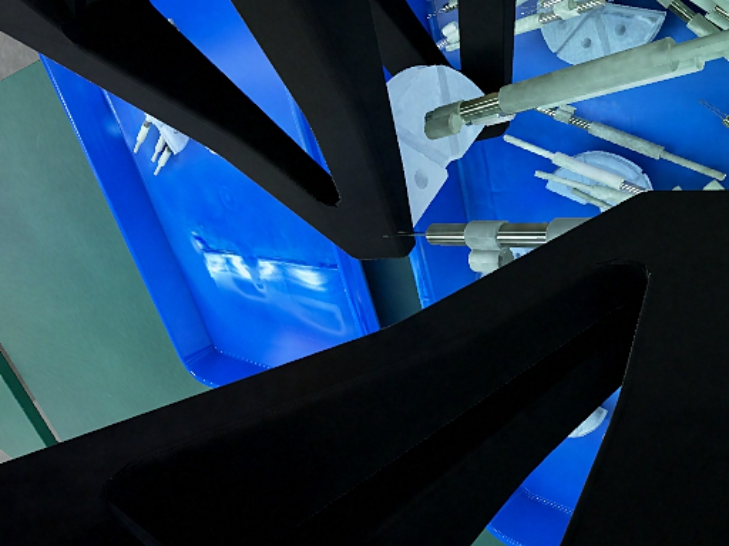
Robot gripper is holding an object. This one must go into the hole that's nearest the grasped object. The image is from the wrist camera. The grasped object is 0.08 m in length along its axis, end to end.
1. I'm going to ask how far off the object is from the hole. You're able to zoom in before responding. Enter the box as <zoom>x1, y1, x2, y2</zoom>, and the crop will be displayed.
<zoom>280, 140, 580, 440</zoom>
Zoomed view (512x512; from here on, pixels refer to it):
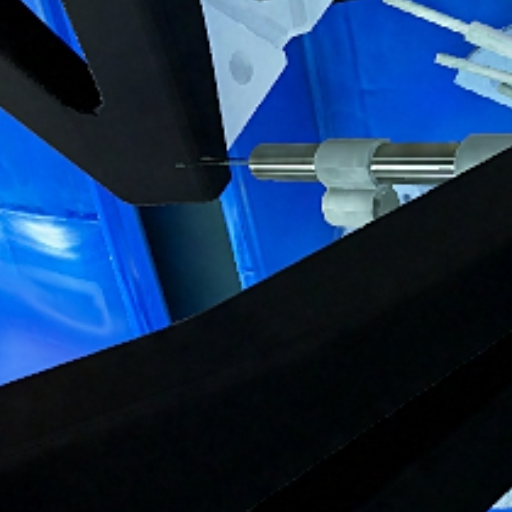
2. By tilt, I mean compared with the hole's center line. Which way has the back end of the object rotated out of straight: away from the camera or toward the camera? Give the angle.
Toward the camera, 7°
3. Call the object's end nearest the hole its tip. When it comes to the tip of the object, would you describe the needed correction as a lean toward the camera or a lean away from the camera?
Toward
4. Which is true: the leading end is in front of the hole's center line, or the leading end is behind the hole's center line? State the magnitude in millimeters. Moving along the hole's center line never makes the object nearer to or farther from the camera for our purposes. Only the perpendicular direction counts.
10.7 mm in front
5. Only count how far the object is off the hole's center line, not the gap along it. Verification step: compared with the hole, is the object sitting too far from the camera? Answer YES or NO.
NO
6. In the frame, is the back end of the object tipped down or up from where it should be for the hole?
down
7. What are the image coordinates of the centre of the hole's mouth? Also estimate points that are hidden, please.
(239, 68)
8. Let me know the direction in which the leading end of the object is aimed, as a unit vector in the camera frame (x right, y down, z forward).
[-0.61, -0.06, 0.79]
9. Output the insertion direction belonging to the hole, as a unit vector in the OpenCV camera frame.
[-0.69, 0.03, 0.72]
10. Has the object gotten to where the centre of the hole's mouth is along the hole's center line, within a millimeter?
Yes
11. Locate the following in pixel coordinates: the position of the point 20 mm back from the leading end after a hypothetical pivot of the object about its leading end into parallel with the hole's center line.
(351, 143)
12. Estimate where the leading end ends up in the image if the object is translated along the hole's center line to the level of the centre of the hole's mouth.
(182, 161)
